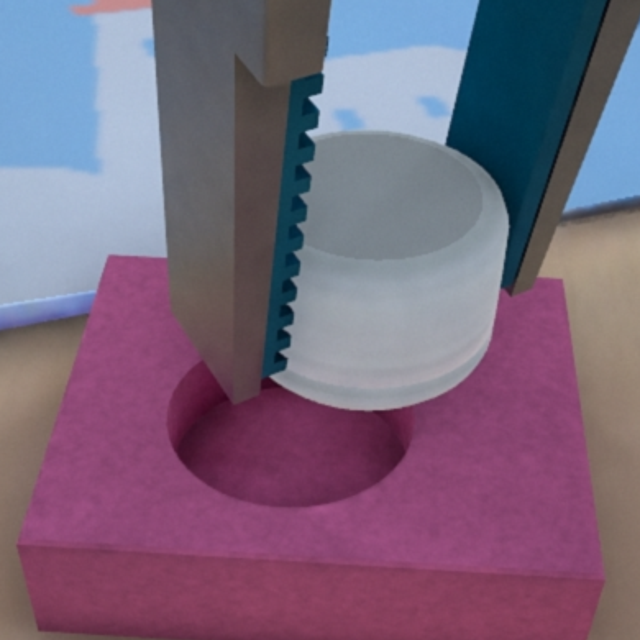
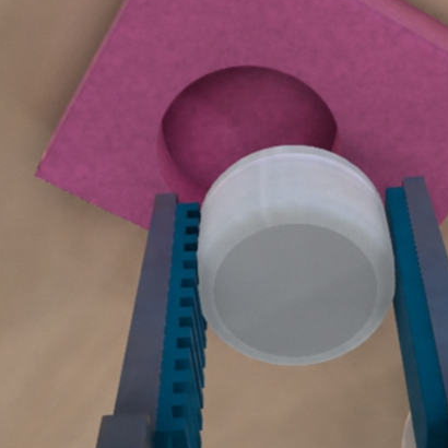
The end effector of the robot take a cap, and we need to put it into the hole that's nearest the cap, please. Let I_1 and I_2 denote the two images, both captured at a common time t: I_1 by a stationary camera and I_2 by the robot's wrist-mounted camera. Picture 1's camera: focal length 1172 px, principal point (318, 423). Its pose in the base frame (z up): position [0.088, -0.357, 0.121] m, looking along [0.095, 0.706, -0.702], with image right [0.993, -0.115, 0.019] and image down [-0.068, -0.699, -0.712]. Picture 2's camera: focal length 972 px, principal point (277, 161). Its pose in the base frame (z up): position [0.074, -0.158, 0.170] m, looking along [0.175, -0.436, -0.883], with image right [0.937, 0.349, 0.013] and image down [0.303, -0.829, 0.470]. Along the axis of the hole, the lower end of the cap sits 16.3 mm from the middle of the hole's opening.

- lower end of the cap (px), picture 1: (363, 333)
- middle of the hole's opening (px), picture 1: (290, 414)
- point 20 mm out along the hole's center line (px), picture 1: (291, 303)
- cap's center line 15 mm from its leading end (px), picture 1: (369, 239)
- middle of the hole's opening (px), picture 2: (248, 151)
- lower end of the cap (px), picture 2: (292, 220)
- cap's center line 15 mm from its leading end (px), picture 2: (294, 268)
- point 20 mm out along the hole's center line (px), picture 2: (247, 204)
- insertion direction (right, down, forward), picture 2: [-0.01, -0.47, 0.88]
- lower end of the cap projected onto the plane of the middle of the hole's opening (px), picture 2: (289, 175)
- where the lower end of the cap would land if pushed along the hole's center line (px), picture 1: (358, 421)
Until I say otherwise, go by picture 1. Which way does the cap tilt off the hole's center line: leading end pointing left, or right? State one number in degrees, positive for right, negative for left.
0
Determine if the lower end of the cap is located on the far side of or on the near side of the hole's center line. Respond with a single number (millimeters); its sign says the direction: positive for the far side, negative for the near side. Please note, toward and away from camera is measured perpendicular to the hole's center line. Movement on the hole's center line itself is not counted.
-1.1
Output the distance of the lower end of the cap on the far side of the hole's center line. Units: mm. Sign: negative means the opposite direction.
-1.1
